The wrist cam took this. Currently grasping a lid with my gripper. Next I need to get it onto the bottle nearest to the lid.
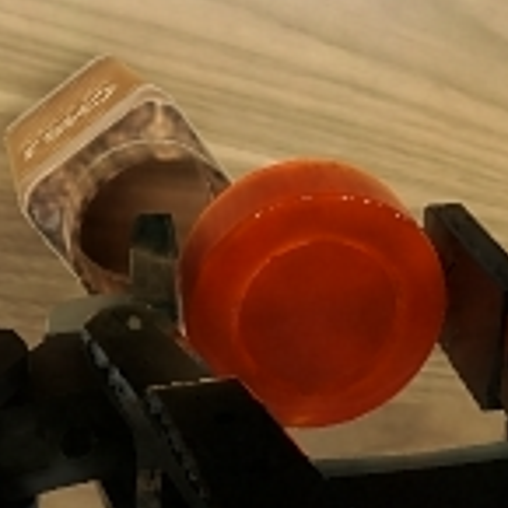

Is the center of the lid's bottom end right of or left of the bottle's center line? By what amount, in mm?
19 mm right
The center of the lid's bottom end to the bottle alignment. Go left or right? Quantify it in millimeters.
19 mm left
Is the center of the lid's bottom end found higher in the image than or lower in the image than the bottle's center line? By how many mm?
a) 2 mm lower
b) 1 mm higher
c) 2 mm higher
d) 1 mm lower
c
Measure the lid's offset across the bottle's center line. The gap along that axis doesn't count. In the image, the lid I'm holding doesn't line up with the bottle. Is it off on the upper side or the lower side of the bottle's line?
upper
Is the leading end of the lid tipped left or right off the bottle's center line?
Right
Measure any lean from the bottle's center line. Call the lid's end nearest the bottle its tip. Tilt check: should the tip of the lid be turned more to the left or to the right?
left
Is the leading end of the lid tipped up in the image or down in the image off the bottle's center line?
Up
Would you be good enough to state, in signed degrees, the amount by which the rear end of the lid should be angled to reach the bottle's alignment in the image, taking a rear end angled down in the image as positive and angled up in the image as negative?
-5°
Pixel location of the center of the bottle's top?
[161, 240]
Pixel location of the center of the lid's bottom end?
[302, 278]
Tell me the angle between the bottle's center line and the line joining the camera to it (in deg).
21
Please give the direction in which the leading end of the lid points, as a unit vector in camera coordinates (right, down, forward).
[-0.02, -0.27, 0.96]
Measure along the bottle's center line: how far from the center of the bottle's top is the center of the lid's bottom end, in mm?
33 mm
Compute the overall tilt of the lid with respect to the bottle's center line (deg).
11
